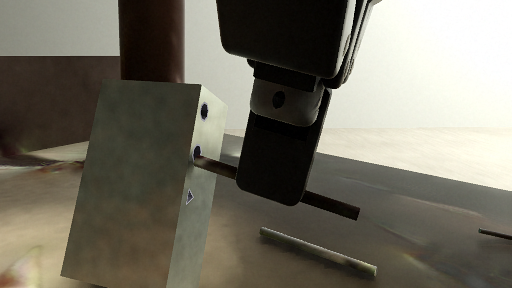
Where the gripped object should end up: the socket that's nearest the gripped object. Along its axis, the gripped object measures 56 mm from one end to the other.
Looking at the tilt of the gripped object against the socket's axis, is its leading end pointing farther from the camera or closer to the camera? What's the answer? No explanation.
closer
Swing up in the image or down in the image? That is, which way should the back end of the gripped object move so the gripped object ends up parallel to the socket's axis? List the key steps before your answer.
Leading end at (196, 160)
50 mm back along its center line: (340, 208)
If it were straight, that would be at (346, 178)
The difference has a component of 31.1 px down in the image
At about 3.27 px/mm, that's 31.1 / 3.27 = 9.5 mm
Its back end leans asin(9.5 / 50) = 11° that way, so its leading end points up in the image
Final answer: up
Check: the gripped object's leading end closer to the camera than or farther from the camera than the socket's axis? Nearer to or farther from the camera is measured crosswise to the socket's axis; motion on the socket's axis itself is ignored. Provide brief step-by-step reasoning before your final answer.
Leading end at (196, 160), socket at (197, 153)
Gap along the axis ≈ 1.4 mm
Pushed straight in, it lands at (193, 160)
Its miss has a component of 3.1 px closer to the camera
Scale that way ≈ 1.28 px/mm
Offset = 3.1 / 1.28 = 2.4 mm
Final answer: closer
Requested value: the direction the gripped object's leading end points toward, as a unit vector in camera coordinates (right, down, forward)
[-0.93, -0.29, 0.24]
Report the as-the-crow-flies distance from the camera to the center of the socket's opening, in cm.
14.1 cm
